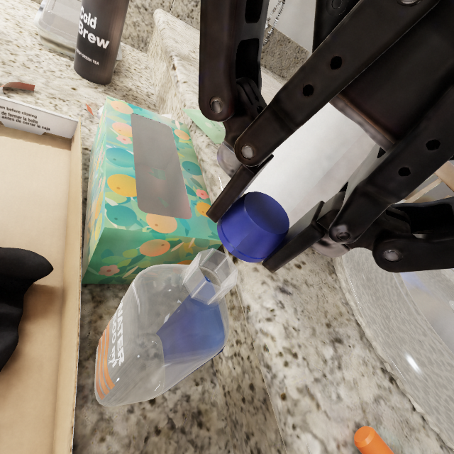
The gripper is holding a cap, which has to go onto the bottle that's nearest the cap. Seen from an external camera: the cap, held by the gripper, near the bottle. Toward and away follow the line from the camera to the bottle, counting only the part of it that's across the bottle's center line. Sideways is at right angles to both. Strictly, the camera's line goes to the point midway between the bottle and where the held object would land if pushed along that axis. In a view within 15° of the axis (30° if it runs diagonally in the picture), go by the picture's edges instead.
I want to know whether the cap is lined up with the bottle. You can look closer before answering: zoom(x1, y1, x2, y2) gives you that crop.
zoom(160, 160, 320, 320)
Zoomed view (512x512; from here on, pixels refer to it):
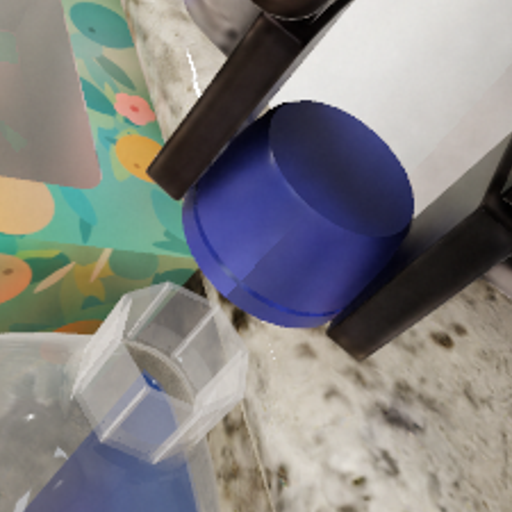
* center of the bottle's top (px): (184, 345)
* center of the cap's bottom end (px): (267, 245)
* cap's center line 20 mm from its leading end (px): (337, 171)
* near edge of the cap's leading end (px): (219, 299)
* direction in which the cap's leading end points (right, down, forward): [-0.47, 0.57, 0.68]
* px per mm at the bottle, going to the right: 6.0
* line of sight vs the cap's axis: 48 degrees
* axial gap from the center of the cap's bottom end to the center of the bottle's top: 1.94 cm
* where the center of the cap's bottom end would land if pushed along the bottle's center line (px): (209, 311)
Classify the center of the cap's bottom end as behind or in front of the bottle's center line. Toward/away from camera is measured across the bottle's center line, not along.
behind
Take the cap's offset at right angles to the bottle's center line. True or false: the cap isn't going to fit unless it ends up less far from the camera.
True
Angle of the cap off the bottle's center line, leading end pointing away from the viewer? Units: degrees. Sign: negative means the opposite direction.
4
